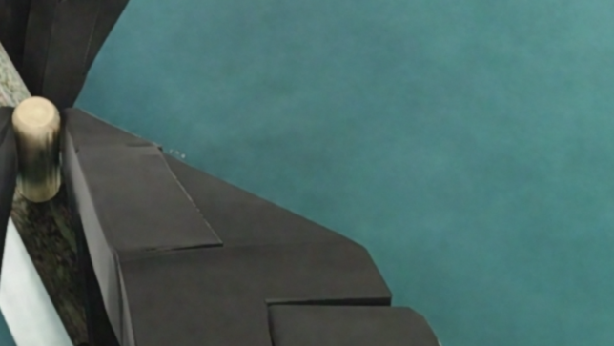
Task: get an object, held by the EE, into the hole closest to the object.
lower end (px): (38, 188)
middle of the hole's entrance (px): (38, 184)
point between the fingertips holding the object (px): (39, 114)
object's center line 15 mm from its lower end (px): (36, 143)
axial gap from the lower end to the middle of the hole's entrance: 2.7 mm
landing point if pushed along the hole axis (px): (38, 197)
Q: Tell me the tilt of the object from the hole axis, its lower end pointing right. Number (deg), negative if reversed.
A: -1
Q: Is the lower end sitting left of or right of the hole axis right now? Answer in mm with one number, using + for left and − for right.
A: 0.0
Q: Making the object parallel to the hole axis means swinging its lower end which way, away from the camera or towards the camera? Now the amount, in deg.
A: 6 degrees towards
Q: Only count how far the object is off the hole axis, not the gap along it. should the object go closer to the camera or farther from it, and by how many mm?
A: farther from the camera, 3.1 mm
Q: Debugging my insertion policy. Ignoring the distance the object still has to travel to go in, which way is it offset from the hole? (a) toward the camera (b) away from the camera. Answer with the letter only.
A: a
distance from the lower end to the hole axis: 3.1 mm
